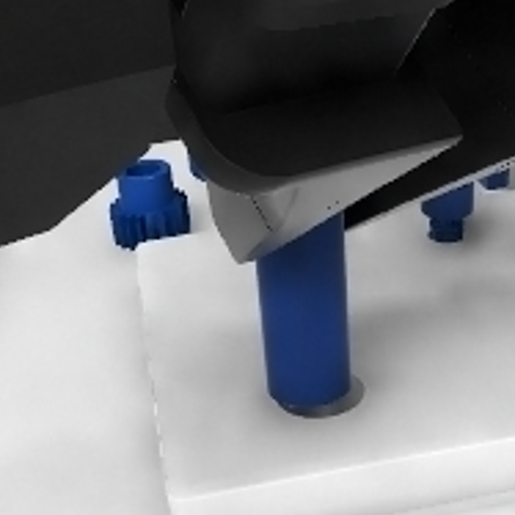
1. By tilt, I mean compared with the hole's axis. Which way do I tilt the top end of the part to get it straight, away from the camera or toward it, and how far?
Toward the camera, 4.0 degrees
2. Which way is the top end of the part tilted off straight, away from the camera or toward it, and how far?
Away from the camera, 4.0 degrees
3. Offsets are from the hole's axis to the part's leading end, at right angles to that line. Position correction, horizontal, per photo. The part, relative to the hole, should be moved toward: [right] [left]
Right
